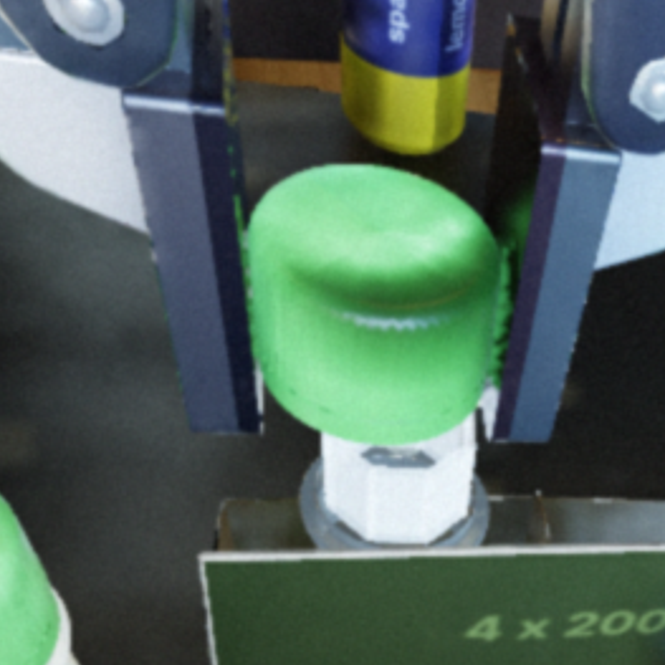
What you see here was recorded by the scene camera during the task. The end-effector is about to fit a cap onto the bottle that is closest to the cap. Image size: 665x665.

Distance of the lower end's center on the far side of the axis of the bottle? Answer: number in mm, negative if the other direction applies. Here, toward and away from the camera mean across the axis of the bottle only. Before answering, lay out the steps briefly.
Lower end at (375, 364), bottle at (400, 419)
Gap along the axis ≈ 10.6 mm
Pushed straight on, it lands at (374, 431)
Its miss has a component of 14.6 px towards the camera
Scale that way ≈ 5.64 px/mm
Offset = 14.6 / 5.64 = 2.6 mm
=> -2.6
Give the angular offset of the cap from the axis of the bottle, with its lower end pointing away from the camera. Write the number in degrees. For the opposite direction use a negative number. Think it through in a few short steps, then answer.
Lower end at (375, 364)
10 mm back along its center line: (377, 291)
If it were straight, that would be at (376, 290)
The difference has a component of 0.9 px towards the camera
At about 6.02 px/mm, that's 0.9 / 6.02 = 0.1 mm
Its rear end leans asin(0.1 / 10) = 1° that way, so its lower end points away from the camera
=> +1
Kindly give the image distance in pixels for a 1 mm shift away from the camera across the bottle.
5.6
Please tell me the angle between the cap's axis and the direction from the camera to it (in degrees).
48°
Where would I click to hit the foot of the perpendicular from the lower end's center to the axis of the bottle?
(403, 353)
